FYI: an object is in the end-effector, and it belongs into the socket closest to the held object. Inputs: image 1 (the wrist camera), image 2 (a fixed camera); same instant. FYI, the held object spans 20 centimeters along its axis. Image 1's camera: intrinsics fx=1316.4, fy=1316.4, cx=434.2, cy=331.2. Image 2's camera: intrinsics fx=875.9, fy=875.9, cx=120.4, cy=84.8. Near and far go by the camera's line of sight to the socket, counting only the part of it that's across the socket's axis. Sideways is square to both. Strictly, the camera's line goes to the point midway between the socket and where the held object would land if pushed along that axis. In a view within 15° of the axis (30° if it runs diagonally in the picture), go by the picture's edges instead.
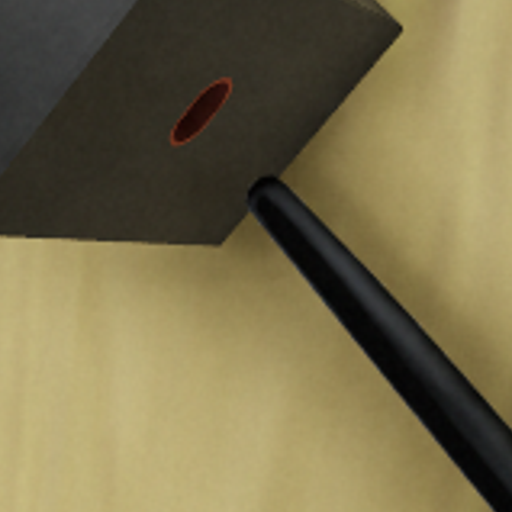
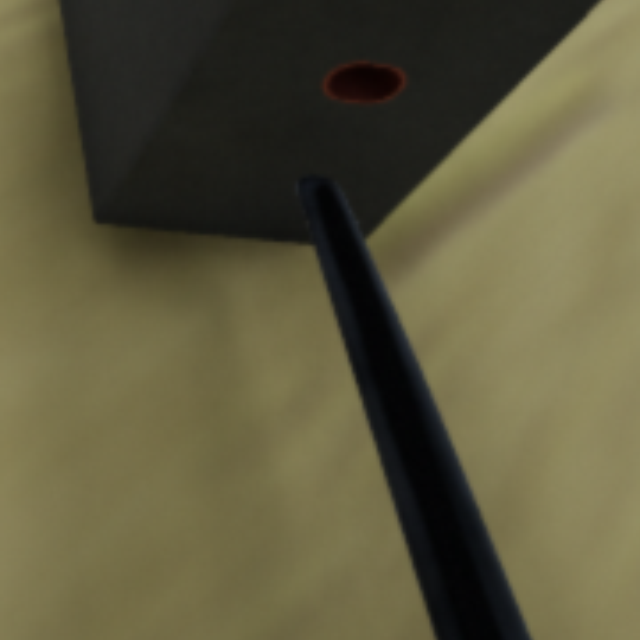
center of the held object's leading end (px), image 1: (255, 182)
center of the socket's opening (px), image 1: (201, 112)
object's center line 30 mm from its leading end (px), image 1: (447, 411)
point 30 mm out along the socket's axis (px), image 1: (416, 337)
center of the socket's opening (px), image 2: (364, 83)
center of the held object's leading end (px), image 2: (314, 177)
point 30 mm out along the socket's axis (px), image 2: (513, 402)
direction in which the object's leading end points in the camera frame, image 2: [-0.12, -0.70, 0.71]
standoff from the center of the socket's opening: 5.7 mm
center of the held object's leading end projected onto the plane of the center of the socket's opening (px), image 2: (296, 129)
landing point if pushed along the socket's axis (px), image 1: (217, 144)
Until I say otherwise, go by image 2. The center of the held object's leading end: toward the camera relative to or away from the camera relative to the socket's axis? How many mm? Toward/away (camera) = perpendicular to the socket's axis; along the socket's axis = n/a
away, 2.8 mm
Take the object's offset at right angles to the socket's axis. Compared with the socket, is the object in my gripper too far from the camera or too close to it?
It's too far from the camera.
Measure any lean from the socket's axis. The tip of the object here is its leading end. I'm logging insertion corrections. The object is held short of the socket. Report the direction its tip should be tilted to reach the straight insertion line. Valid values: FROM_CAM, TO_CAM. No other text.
TO_CAM
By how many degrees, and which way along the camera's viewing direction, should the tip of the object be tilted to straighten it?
3.4° toward the camera
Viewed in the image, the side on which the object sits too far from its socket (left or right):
Left
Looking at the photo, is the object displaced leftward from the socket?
Yes
